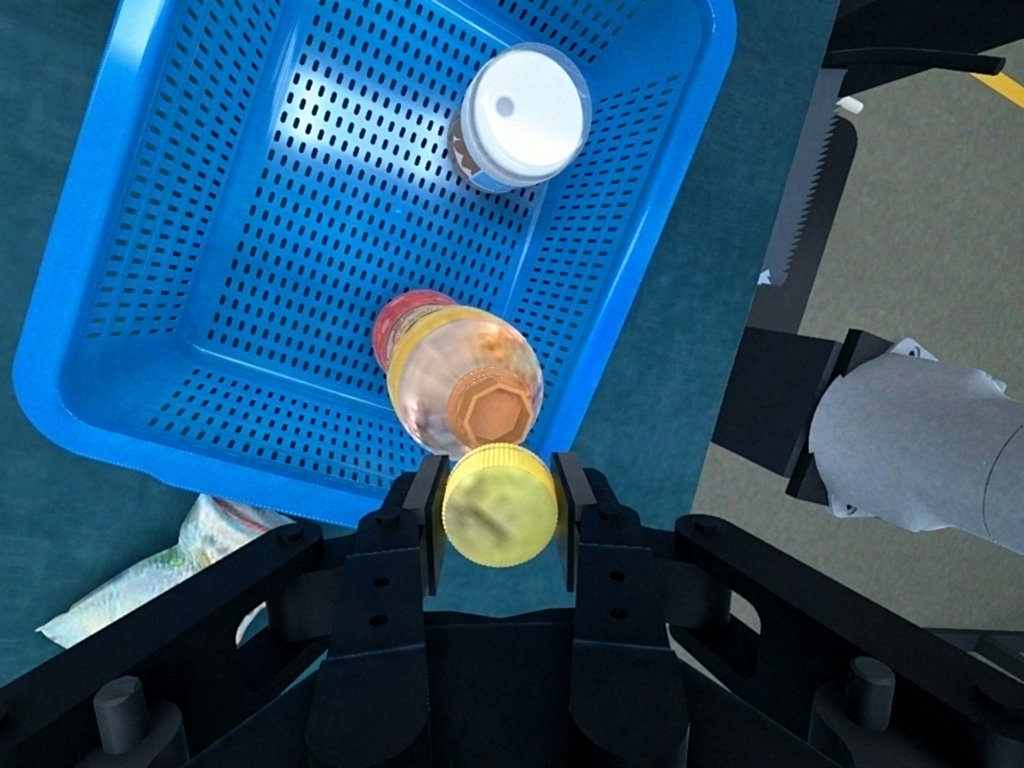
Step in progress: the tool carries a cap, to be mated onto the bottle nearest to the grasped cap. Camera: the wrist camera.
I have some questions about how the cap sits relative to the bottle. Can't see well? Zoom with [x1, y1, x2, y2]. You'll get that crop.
[330, 330, 630, 630]
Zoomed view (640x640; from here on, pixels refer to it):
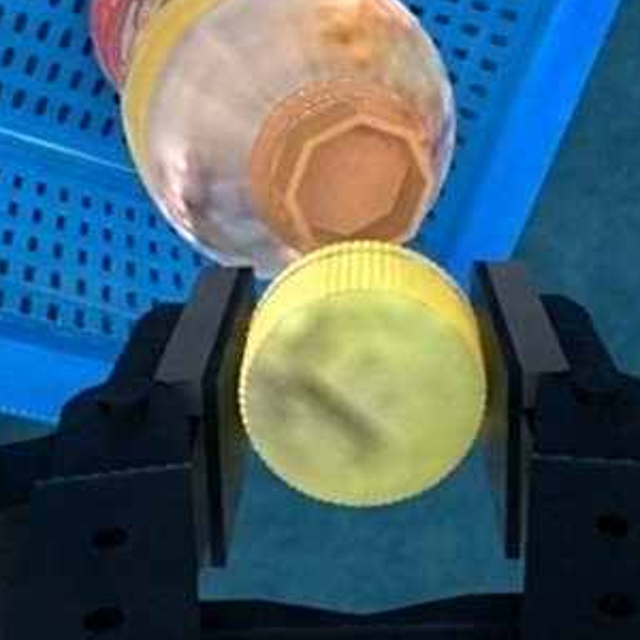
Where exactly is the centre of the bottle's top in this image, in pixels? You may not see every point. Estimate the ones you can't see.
(361, 190)
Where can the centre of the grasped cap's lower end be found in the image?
(363, 350)
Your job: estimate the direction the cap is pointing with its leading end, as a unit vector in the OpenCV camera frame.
[-0.03, -0.23, 0.97]
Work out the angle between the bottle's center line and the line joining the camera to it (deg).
23
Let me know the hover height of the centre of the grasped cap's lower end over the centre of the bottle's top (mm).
36
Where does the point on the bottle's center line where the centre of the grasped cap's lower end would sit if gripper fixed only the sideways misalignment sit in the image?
(435, 265)
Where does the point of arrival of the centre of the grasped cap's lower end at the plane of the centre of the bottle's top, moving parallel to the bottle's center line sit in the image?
(302, 259)
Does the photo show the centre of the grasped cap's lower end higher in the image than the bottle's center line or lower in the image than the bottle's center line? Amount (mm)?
11 mm lower
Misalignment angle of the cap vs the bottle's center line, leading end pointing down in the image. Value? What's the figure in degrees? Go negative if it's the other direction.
0
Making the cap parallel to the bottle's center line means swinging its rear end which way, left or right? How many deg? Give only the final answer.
15 deg right
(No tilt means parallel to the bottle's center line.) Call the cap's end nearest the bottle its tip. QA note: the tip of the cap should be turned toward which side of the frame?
Left
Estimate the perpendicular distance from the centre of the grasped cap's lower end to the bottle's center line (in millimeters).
15
